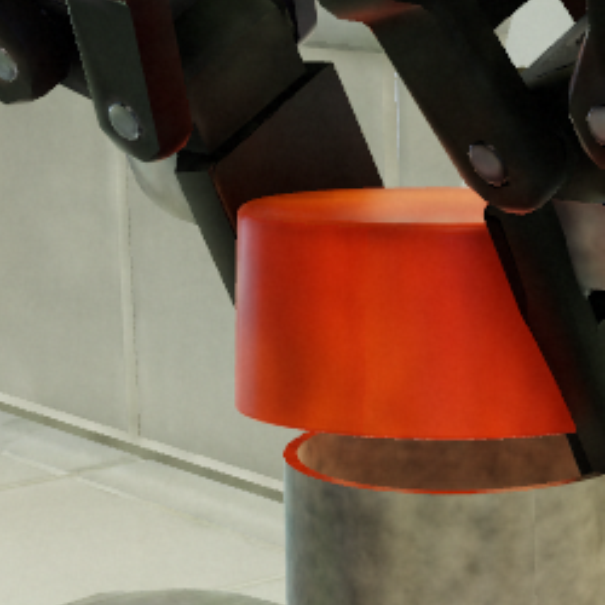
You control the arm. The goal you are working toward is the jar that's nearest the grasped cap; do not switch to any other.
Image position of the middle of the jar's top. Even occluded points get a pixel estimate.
[459, 447]
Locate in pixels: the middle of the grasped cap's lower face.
[432, 409]
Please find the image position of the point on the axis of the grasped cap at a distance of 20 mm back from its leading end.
[437, 227]
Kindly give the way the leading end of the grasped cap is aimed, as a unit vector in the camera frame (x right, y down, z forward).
[0.01, 0.97, 0.23]
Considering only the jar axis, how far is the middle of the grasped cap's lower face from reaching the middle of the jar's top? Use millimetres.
3.4 mm
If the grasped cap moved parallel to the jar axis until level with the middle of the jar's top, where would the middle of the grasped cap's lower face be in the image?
[433, 439]
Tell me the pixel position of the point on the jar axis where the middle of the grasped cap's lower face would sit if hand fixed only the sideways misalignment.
[459, 416]
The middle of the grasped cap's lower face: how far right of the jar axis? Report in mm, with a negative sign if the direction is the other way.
-2.8
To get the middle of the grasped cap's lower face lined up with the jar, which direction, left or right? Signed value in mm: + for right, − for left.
2.8
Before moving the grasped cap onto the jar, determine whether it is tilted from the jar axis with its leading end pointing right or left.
left
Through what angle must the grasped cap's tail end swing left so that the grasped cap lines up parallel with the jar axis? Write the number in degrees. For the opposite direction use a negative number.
3
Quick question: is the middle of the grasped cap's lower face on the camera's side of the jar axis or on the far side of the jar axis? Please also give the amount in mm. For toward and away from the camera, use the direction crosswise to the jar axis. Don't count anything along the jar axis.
far side, 3.6 mm
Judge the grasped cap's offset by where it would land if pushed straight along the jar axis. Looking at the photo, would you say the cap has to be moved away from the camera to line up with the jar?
No
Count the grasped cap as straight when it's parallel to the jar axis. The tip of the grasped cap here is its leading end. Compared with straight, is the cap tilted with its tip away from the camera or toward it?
It's tilted with its tip toward the camera.
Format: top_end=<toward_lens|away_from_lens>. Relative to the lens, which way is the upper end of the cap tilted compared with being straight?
top_end=away_from_lens
